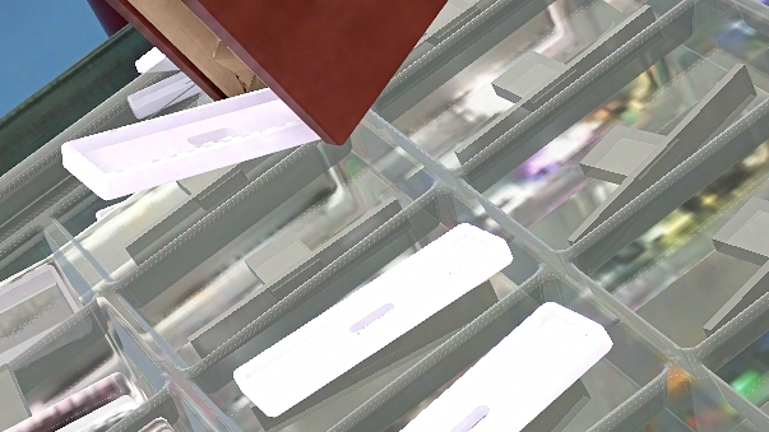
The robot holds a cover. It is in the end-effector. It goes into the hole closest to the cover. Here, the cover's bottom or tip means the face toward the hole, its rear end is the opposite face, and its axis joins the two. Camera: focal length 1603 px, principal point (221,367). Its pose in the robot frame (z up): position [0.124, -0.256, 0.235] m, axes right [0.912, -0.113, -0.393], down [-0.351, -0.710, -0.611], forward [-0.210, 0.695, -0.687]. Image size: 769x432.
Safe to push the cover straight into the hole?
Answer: Not yet. Tilt the cover's rear end 24° to the left and 9° toward the viewer, pivoting on its bottom. Turn it 4° clockwise, as seen from its rear end. Shift the cover 1.8 mm away from the viewer. Then slide it straight in.
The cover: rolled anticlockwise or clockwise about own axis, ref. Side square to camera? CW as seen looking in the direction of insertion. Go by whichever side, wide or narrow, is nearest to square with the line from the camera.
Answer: Anticlockwise
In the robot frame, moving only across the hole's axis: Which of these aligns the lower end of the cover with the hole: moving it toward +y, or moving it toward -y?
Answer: +y
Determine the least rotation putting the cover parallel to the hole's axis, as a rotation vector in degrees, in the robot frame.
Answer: [13, -22, 0]
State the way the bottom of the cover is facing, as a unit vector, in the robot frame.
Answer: [-0.37, -0.23, -0.90]
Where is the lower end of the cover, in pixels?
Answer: (212,148)
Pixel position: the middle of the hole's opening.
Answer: (271,237)
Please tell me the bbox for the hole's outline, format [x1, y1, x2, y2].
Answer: [114, 114, 436, 371]
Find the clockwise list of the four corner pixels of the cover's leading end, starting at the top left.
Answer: (60,167), (308,98), (359,129), (103,203)
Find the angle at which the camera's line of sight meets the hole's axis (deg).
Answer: 50°
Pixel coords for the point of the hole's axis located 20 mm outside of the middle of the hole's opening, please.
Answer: (211,130)
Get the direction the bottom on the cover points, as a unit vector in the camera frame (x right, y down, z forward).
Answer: [0.04, 0.84, 0.54]
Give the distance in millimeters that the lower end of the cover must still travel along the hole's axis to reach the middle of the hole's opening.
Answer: 18.9 mm
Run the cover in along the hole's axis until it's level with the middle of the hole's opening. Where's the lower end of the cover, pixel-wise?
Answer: (268,248)
